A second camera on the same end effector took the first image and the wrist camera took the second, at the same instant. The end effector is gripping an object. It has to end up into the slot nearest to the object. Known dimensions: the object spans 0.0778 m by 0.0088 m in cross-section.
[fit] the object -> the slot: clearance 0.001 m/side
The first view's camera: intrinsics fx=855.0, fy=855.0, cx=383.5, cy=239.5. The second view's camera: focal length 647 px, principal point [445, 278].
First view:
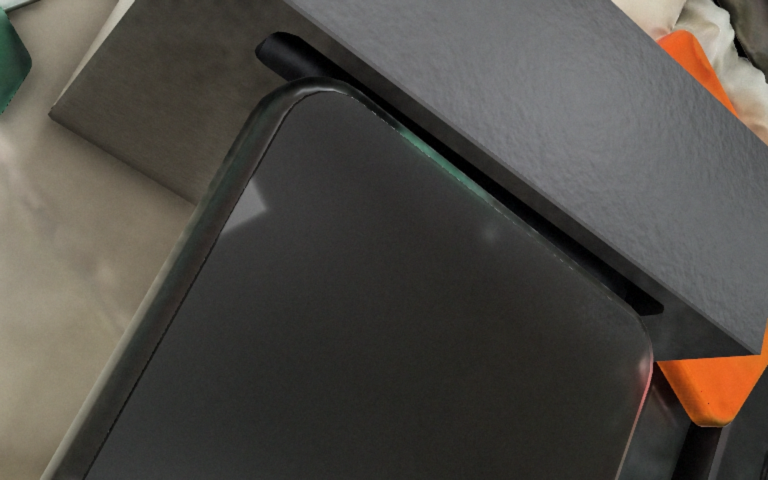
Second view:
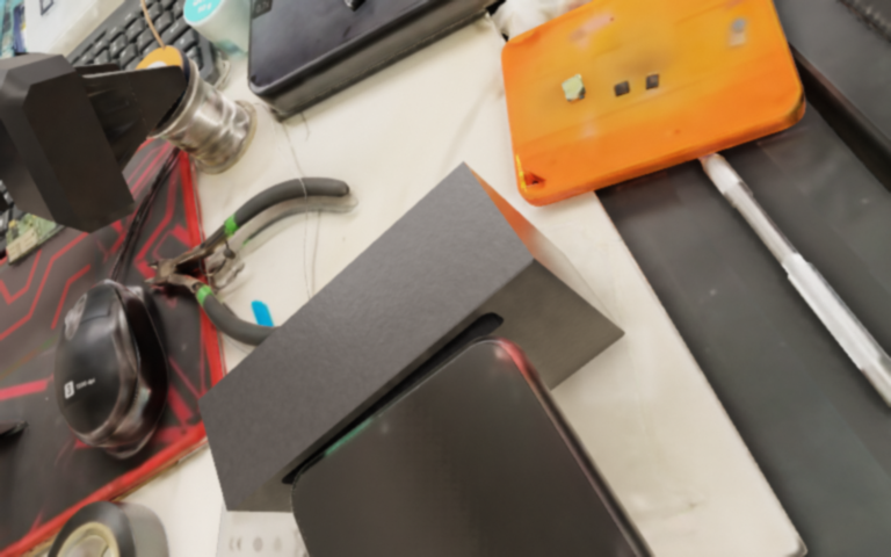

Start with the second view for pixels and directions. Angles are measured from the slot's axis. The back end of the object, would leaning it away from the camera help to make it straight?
No
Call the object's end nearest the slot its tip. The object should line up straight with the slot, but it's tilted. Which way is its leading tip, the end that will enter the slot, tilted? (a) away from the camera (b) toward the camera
b
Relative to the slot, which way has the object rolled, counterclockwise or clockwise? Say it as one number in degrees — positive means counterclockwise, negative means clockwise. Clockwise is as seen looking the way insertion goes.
-2
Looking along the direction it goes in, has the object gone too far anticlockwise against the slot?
No
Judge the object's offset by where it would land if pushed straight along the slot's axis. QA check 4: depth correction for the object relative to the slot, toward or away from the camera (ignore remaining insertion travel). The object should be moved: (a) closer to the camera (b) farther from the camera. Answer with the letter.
b
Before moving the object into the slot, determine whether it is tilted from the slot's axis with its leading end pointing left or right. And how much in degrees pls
1° left
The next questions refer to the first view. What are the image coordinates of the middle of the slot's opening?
[479, 194]
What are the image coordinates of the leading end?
[496, 209]
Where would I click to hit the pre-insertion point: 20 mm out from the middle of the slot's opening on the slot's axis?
[438, 310]
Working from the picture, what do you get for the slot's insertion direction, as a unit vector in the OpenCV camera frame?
[0.34, -0.85, 0.40]
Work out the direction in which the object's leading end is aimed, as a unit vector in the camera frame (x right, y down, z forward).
[0.41, -0.85, 0.33]
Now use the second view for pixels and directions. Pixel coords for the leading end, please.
[390, 405]
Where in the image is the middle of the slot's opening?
[388, 404]
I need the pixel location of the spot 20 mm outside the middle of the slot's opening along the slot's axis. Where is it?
[418, 467]
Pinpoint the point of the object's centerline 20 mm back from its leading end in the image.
[422, 472]
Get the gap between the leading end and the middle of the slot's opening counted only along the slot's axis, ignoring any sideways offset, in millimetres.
2.3
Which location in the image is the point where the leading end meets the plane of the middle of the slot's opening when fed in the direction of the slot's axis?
[386, 398]
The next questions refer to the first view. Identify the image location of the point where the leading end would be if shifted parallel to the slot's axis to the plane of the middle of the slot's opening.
[500, 196]
